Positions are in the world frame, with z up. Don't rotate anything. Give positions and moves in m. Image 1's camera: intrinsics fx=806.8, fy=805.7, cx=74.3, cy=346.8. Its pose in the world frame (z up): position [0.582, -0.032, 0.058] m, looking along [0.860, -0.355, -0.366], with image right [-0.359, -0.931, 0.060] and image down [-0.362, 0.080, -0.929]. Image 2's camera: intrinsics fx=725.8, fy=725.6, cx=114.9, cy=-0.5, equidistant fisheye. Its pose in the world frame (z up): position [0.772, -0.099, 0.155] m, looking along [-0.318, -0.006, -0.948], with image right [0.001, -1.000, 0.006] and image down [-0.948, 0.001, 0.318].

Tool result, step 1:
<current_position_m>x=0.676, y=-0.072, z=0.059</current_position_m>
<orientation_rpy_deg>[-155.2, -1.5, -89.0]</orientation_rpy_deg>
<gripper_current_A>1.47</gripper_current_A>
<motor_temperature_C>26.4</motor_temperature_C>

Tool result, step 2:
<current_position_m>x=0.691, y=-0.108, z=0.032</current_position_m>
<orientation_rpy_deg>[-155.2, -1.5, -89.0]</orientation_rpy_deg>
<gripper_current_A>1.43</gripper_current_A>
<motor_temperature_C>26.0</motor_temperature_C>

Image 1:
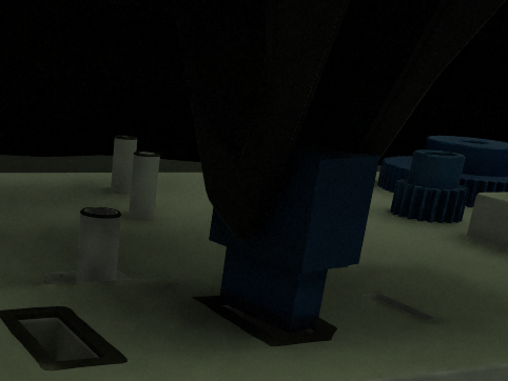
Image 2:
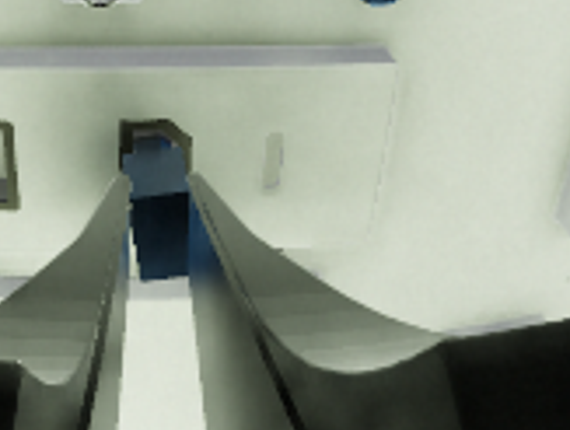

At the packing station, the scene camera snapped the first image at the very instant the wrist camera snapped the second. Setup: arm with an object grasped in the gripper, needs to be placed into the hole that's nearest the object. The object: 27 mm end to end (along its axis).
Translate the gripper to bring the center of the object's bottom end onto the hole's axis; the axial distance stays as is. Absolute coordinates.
x=0.691, y=-0.108, z=0.032
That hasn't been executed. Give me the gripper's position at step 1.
x=0.676, y=-0.072, z=0.059
